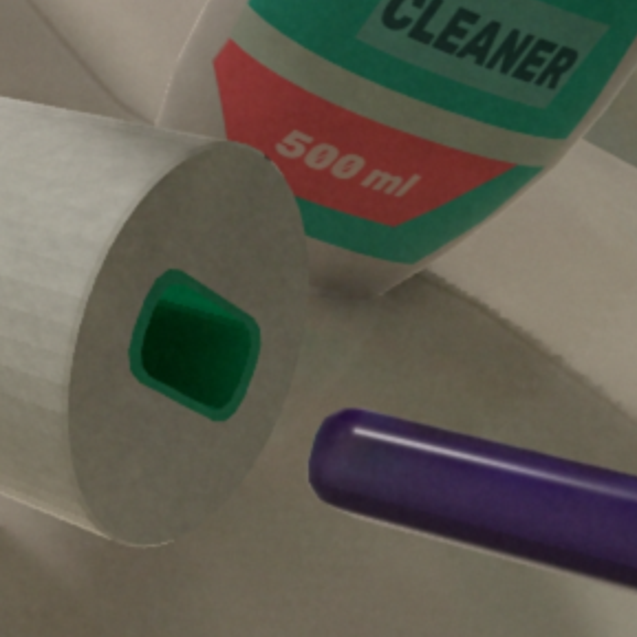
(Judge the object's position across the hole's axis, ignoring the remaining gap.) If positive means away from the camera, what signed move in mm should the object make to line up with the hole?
+6 mm

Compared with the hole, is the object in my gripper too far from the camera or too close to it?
It's too close to the camera.

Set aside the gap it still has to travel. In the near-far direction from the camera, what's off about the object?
It's too near the camera.

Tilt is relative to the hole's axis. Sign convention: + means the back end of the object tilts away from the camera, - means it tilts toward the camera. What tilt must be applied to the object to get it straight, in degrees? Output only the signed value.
-15

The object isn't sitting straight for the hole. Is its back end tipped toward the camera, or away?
Away

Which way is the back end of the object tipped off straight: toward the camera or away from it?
The back end is tipped away from the camera.

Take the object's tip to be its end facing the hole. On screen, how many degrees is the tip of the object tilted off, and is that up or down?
4°, down

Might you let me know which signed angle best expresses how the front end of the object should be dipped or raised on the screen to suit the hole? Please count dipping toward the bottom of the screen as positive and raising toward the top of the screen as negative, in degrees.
-4°

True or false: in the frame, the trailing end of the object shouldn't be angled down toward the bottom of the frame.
False

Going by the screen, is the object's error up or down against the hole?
The error is down on the screen.
